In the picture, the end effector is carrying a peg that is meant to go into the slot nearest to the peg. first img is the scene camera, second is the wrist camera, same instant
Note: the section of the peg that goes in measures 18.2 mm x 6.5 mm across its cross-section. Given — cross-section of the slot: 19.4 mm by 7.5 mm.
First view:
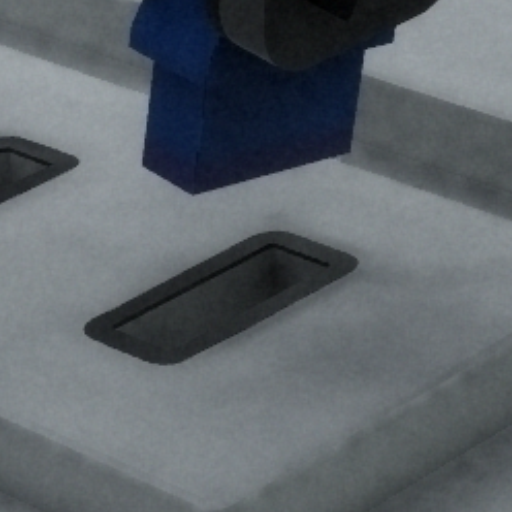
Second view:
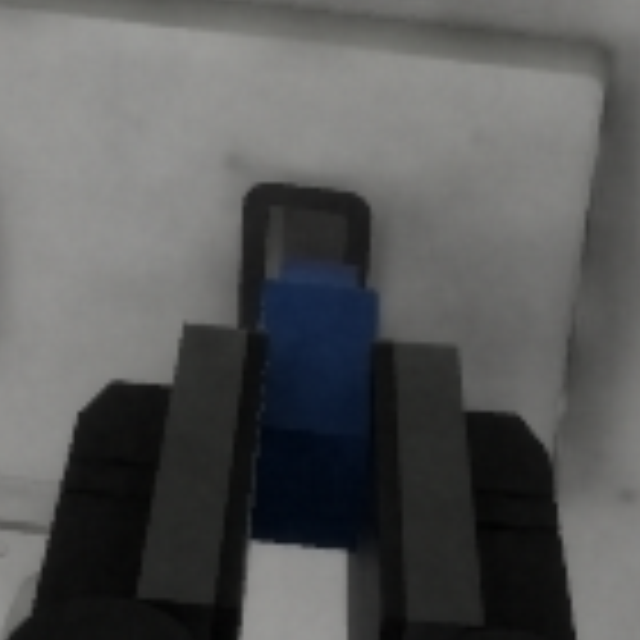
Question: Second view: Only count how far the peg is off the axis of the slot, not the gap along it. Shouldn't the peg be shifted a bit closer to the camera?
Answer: No
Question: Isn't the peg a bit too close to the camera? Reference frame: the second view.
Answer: Yes
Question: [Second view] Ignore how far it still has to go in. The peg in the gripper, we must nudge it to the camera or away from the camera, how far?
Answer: Away from the camera, 2.4 mm.
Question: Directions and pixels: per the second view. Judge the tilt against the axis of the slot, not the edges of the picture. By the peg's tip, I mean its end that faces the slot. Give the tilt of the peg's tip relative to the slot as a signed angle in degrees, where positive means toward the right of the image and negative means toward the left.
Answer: -6°
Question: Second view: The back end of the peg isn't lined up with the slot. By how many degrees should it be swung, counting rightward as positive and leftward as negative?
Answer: -6°
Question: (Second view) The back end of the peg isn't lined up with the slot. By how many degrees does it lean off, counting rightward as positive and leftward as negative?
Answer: +6°
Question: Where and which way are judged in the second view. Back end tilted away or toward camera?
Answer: toward
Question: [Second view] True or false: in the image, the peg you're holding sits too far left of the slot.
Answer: False
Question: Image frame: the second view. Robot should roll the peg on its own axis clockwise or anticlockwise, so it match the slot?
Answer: anticlockwise
